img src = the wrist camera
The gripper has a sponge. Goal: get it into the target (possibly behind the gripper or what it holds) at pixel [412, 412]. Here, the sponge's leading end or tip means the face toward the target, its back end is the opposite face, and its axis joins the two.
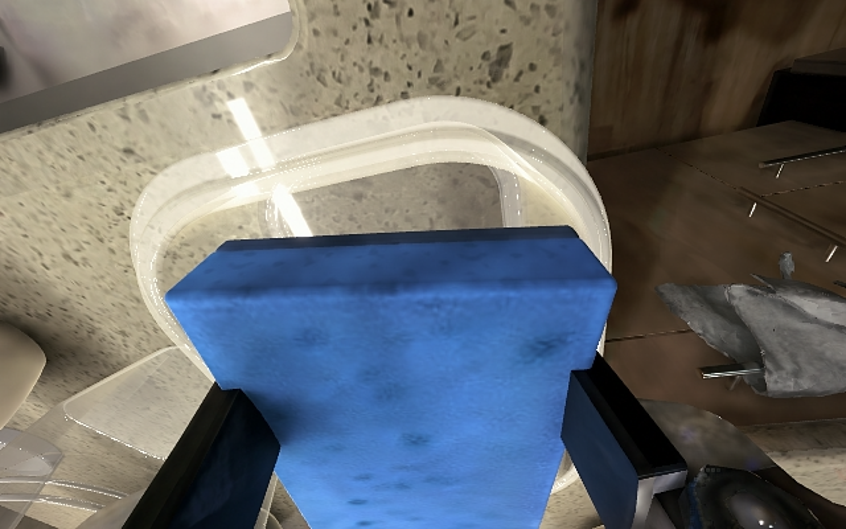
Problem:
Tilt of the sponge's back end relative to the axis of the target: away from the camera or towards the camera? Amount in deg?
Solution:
3° towards
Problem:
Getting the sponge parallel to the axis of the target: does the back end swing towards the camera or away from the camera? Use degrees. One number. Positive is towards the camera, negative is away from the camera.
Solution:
-3
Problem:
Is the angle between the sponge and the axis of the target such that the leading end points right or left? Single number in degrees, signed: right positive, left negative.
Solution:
0
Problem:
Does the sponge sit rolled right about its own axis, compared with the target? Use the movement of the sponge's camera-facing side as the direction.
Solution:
yes
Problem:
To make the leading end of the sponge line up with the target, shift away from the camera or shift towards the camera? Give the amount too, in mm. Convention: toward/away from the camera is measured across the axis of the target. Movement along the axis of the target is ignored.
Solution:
25 mm away
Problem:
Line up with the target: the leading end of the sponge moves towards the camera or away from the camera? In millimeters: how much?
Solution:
25 mm away
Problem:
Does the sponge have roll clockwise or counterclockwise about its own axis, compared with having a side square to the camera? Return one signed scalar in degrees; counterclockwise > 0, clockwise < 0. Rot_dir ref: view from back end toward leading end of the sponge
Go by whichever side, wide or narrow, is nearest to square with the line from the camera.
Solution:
+7
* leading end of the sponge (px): (413, 396)
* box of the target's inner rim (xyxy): [155, 164, 591, 505]
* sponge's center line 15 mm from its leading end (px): (410, 448)
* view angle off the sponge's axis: 55°
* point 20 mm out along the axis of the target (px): (408, 472)
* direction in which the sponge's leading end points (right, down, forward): [0.04, -0.54, 0.84]
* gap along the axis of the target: 9 mm
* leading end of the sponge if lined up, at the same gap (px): (411, 438)
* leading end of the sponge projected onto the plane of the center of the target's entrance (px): (415, 369)
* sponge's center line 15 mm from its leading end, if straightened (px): (410, 449)
